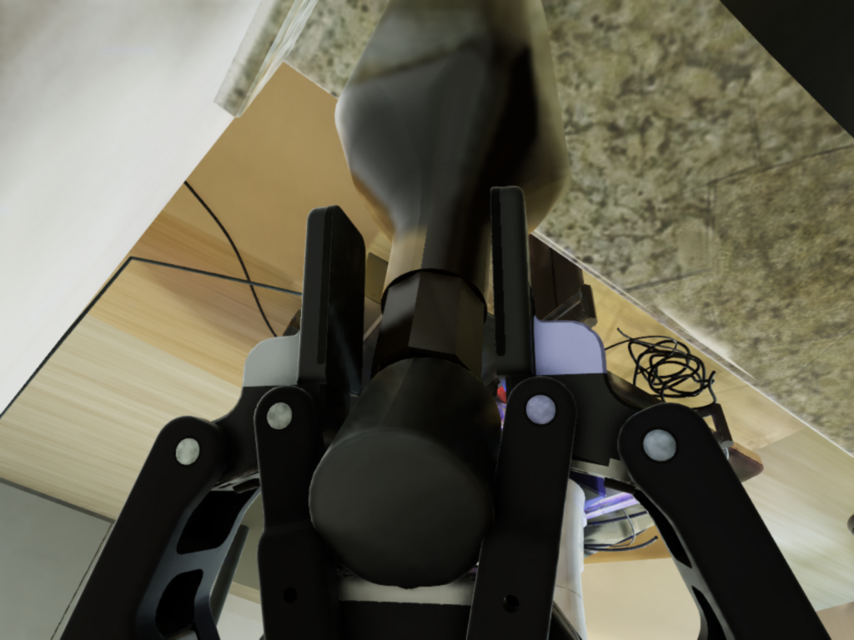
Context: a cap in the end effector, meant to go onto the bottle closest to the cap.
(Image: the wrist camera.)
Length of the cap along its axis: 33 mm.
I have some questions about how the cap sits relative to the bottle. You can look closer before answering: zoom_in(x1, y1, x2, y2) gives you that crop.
zoom_in(240, 220, 660, 640)
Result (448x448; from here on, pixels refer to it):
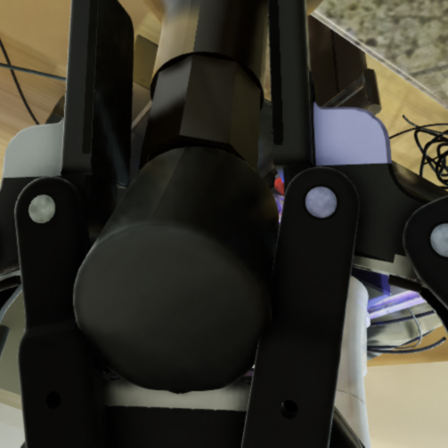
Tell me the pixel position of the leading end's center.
[202, 214]
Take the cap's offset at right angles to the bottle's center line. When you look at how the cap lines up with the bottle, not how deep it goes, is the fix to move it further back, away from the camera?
No
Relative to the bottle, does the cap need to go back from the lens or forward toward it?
Forward toward the lens, 2.1 mm.
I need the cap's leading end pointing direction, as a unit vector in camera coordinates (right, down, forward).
[0.16, -0.32, 0.93]
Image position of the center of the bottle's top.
[195, 177]
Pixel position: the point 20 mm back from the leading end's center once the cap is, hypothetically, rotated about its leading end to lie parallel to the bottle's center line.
[191, 305]
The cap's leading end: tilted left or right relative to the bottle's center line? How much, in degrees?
6 degrees right
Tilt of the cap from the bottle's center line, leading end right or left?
right
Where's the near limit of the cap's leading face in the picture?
[214, 145]
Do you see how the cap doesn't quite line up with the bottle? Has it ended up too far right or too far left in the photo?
It's ended up too far right.
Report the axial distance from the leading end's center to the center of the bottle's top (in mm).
7.6
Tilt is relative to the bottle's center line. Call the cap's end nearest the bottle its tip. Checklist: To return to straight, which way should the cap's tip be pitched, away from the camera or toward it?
The tip should be pitched 23° toward the camera.
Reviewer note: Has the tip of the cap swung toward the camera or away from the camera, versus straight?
The tip has swung 23° away from the camera.
